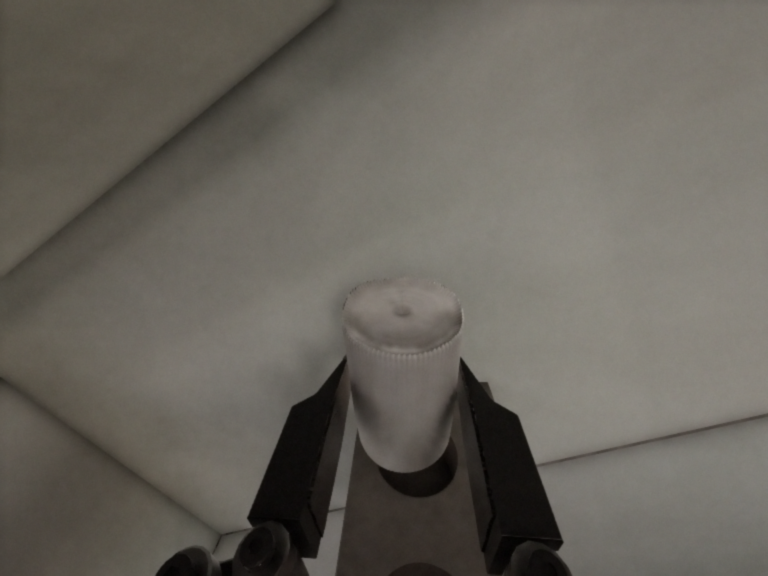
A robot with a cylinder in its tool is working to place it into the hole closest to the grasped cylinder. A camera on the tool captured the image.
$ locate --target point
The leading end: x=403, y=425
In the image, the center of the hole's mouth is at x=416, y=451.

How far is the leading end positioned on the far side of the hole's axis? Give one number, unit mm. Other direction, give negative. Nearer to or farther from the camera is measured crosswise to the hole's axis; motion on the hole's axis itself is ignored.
-5.8
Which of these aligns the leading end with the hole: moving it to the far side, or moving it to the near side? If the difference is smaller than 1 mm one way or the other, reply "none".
far side
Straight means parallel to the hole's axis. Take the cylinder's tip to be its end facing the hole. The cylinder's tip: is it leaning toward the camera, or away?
away
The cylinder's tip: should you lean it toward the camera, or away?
toward
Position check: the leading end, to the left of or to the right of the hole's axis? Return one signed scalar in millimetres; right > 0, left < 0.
-5.7
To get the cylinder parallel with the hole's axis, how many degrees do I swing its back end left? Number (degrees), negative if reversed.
0
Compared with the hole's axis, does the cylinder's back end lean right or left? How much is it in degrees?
0°
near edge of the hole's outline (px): x=416, y=497
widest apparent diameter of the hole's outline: 85 px
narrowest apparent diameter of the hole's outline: 78 px
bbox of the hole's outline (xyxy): [375, 416, 457, 497]
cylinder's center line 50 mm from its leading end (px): x=402, y=339
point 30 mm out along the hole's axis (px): x=417, y=407
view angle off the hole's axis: 33°
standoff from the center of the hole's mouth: 25.8 mm
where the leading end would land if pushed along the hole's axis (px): x=403, y=462
